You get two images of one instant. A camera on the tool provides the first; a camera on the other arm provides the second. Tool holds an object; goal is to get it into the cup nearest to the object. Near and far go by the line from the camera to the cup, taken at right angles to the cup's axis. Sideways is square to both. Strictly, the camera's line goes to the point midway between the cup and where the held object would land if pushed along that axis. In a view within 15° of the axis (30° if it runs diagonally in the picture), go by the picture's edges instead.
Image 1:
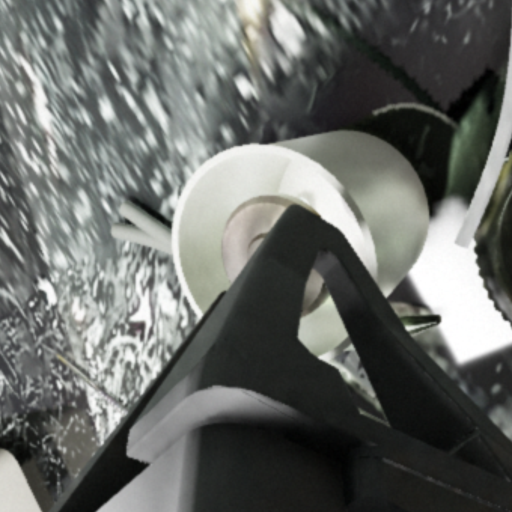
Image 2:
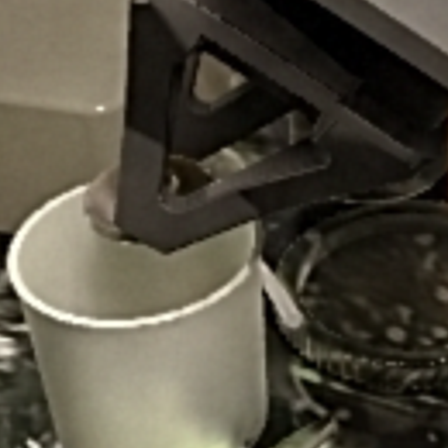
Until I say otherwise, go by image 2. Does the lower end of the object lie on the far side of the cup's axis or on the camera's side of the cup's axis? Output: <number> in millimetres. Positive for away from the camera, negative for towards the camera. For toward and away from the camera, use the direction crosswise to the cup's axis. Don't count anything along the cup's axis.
7.0
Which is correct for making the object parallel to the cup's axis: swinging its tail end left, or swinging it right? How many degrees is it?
2° right
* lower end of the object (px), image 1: (283, 255)
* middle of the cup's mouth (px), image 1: (267, 262)
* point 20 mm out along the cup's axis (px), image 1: (225, 287)
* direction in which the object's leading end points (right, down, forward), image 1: [0.47, -0.31, 0.83]
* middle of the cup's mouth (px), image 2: (135, 244)
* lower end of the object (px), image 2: (151, 206)
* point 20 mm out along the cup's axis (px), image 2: (124, 173)
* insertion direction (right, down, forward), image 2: [0.03, 0.67, 0.74]
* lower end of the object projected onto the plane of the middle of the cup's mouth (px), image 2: (153, 224)
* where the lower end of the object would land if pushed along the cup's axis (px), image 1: (292, 249)
